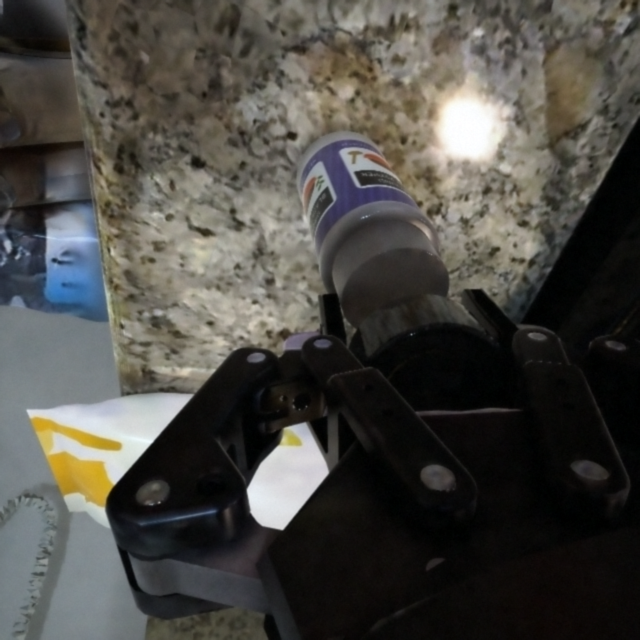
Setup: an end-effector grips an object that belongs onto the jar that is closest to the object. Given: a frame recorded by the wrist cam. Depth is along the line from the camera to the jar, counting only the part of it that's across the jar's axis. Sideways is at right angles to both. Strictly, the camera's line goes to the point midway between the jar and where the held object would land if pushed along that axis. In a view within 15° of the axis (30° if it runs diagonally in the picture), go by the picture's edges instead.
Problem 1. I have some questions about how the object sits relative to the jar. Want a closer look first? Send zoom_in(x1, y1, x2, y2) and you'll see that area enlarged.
zoom_in(280, 220, 550, 490)
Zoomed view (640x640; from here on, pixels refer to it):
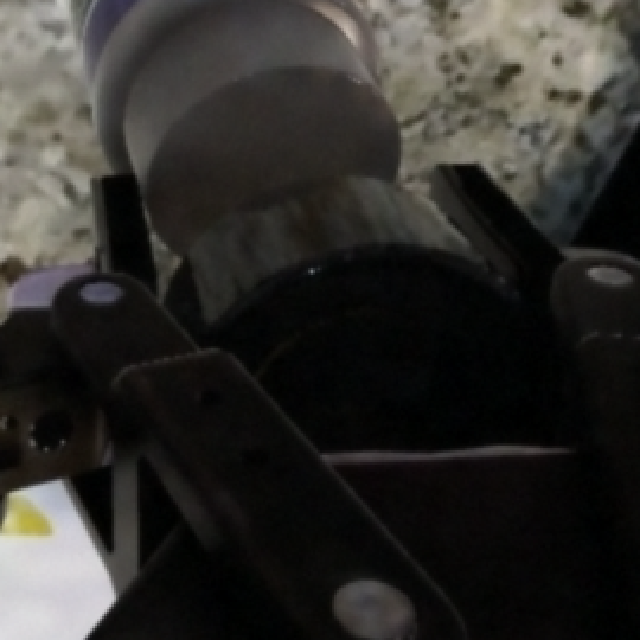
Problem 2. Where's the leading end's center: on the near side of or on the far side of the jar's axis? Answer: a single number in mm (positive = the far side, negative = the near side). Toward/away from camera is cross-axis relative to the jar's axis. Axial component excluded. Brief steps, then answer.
Leading end at (322, 330), jar at (274, 180)
Gap along the axis ≈ 24.3 mm
Pushed straight on, it lands at (273, 218)
Its miss has a component of 34.4 px to the far side
Scale that way ≈ 4.99 px/mm
Offset = 34.4 / 4.99 = 6.9 mm
Final answer: 6.9
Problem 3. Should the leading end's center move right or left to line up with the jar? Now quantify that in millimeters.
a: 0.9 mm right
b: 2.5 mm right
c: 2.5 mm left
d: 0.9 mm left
b
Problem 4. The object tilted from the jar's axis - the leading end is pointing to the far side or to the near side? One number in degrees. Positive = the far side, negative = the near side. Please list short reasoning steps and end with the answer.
If it were straight, the object would be seen about 49° from end-on
It's seen about 33° from end-on
Its tail end leans 49 - 33 = 16° to the near side, so its leading end points to the far side
Final answer: 16
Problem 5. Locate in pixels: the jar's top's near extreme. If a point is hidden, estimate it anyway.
(230, 80)
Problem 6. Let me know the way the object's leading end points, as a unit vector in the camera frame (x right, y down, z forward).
[-0.05, -0.41, 0.91]
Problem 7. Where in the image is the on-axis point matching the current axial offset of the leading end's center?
(326, 291)
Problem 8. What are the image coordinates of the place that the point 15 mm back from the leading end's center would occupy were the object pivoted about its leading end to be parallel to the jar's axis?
(360, 415)
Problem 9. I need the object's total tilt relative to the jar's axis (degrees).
17
